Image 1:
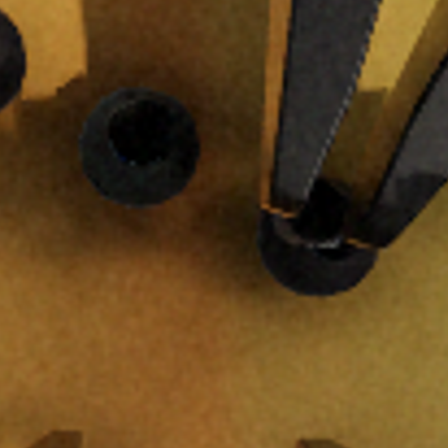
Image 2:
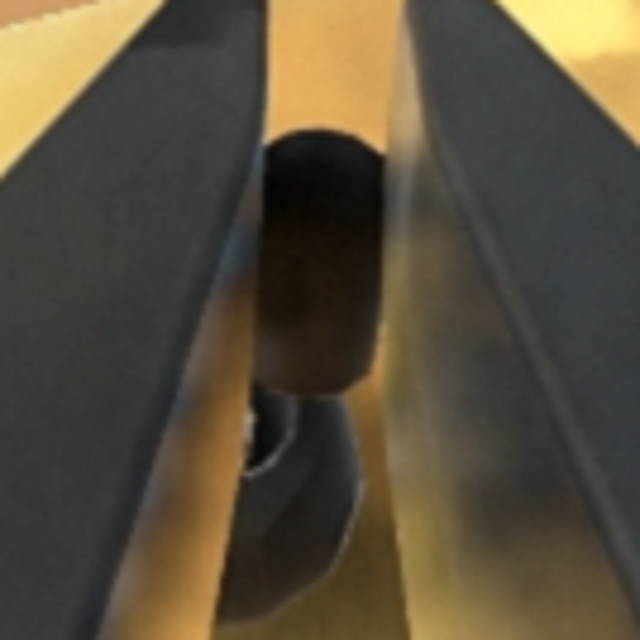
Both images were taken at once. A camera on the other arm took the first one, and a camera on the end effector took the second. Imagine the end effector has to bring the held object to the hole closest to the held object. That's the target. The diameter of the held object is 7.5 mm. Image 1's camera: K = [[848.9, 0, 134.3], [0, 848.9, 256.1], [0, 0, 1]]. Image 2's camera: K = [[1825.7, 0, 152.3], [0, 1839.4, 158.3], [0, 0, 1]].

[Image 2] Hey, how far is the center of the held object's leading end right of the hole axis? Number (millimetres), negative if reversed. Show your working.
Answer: Leading end at (305, 350), hole at (210, 405)
Gap along the axis ≈ 3.7 mm
Pushed straight in, it lands at (302, 387)
Its miss has a component of 91.0 px right
Scale that way ≈ 18.05 px/mm
Offset = 91.0 / 18.05 = 5.0 mm
Final answer: 5.0
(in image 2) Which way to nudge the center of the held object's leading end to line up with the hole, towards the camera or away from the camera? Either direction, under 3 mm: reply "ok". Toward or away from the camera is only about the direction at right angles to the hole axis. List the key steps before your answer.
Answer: Image 2: leading end at (305, 350), hole at (210, 405)
Image 1: leading end at (300, 216), hole at (331, 226)
Let g be the gap along the axis, d the offset away from image 2's camera, and s the offset to the right in image 2
s ≈ 5.0 mm
In image 2 it looks 3.0 mm out along the axis: 0.52 g + 0.85 d - 0.04 s = 3.0
In image 1 it looks -2.5 mm out along the axis: 0.34 g - 0.8 d - 0.5 s = -2.5
Solving: g = 3.6 mm, d = 1.5 mm
Final answer: ok
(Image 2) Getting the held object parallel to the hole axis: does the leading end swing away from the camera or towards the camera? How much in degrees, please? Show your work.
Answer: If it were straight, the held object would be seen about 33° from end-on
It's seen about 44° from end-on
Its rear end leans 44 - 33 = 11° away from the camera, so its leading end points towards the camera
Final answer: 11° away
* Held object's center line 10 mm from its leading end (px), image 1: (314, 213)
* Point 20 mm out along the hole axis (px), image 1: (379, 191)
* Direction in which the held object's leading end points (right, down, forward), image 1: [0.03, 0.00, 1.00]
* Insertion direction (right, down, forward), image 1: [-0.05, 0.17, 0.98]
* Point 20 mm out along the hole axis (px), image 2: (214, 178)
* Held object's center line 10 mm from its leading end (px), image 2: (318, 212)
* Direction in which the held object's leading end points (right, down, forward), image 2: [-0.01, 0.76, 0.65]
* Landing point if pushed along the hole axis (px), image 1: (293, 222)
